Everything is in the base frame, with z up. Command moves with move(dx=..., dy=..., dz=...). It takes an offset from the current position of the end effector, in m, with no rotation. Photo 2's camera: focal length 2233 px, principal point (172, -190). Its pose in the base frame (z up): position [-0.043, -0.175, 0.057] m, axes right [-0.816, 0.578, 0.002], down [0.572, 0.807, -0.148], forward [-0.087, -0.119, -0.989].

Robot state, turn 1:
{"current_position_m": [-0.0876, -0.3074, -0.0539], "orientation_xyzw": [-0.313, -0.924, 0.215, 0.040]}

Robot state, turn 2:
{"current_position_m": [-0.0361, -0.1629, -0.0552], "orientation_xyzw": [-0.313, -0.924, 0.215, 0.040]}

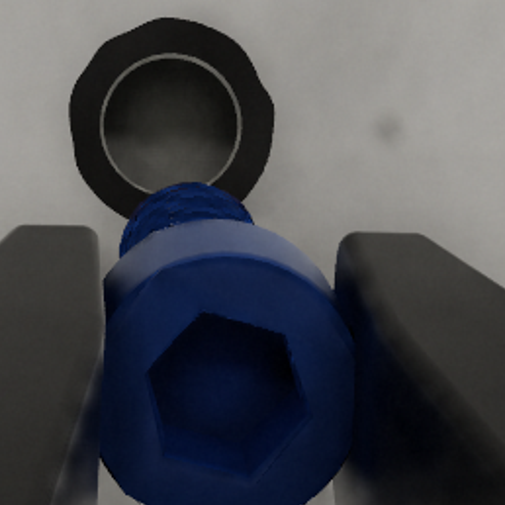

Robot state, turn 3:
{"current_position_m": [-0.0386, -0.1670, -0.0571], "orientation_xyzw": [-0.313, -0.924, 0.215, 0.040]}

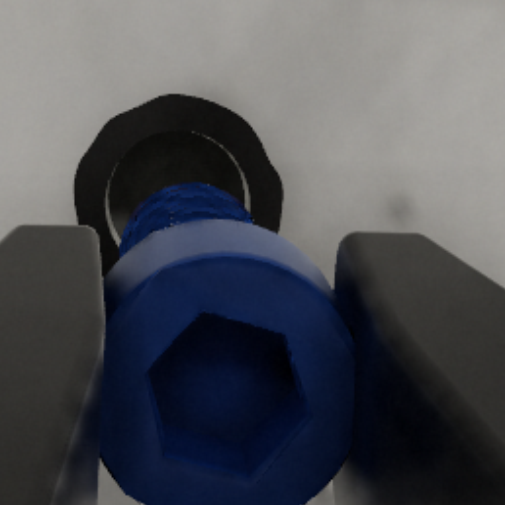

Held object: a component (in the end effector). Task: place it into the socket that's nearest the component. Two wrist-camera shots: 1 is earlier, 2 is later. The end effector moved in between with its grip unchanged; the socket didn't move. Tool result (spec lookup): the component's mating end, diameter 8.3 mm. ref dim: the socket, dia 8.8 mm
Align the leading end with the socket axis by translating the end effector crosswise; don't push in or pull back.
move(dx=-0.0009, dy=-0.0025, dz=0.0000)
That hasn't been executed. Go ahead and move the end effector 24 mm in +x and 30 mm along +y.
move(dx=0.0240, dy=0.0300, dz=0.0000)
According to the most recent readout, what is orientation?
[-0.313, -0.924, 0.215, 0.040]
